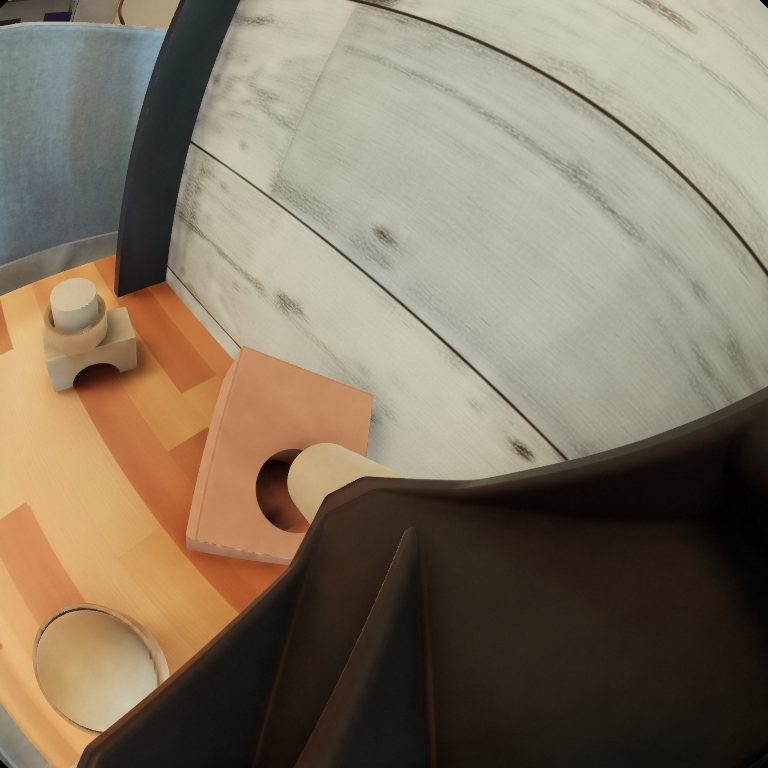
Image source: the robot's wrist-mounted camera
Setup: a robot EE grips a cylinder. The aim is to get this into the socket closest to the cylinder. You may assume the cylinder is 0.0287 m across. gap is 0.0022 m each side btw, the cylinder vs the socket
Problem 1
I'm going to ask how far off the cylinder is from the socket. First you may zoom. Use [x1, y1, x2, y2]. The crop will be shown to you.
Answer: [220, 350, 410, 540]
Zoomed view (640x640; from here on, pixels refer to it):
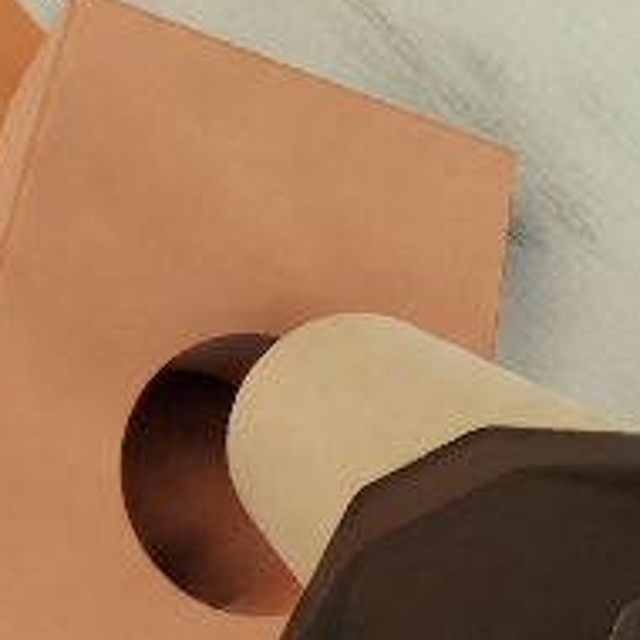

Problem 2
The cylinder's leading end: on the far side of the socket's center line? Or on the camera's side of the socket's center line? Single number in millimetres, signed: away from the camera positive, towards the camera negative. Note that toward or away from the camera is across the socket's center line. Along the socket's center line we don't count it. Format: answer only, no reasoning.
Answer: 8.1

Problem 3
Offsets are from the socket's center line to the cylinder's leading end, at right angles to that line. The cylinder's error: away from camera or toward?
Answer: Away from the camera.

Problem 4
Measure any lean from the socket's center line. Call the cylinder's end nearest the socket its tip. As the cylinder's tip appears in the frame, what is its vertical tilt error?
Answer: Tip tilted up

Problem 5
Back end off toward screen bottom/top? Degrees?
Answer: Toward screen bottom, 18°

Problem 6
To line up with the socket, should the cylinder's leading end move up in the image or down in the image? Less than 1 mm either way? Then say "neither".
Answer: Down

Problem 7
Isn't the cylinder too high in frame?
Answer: Yes

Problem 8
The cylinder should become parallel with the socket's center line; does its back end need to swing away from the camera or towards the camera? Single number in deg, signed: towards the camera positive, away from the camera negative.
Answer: -12

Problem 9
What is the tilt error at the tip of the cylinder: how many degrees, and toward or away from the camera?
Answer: 12° away from the camera
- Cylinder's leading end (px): [352, 438]
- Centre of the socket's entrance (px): [258, 474]
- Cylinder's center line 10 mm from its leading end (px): [381, 462]
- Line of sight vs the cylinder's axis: 23°
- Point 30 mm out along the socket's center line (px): [374, 448]
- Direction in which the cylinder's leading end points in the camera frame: [-0.44, -0.01, 0.90]
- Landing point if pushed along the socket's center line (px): [317, 447]
